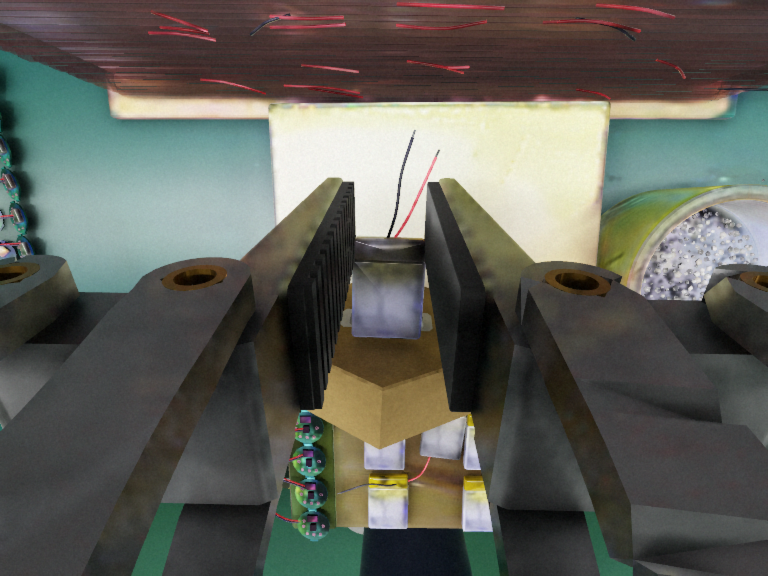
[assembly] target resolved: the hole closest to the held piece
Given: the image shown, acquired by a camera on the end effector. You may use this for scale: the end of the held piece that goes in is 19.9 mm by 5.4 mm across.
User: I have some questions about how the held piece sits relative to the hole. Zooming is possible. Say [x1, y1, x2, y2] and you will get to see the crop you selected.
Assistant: [200, 100, 610, 510]
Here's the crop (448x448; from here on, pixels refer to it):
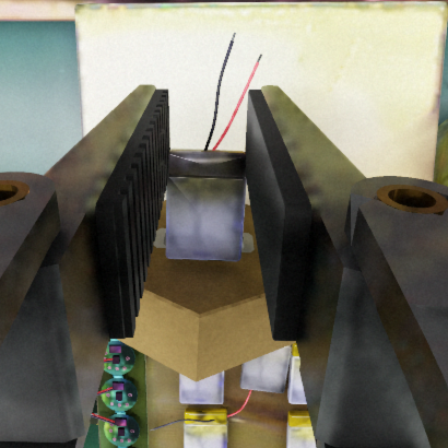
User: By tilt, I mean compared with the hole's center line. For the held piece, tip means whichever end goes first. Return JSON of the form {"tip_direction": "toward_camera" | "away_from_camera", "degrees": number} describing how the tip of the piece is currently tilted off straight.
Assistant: {"tip_direction": "toward_camera", "degrees": 9}
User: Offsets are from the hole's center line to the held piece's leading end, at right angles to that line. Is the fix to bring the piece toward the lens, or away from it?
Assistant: Away from the lens, 11.5 mm.
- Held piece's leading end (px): [203, 257]
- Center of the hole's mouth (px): [203, 240]
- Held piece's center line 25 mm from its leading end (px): [207, 166]
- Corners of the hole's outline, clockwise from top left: [165, 230], [243, 234], [244, 250], [162, 245]
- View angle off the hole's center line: 58°
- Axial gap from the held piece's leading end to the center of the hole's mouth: 1.7 mm
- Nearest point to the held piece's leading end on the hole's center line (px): [204, 234]
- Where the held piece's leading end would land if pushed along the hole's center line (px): [203, 262]
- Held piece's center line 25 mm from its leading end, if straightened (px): [207, 171]
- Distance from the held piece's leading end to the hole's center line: 11.5 mm
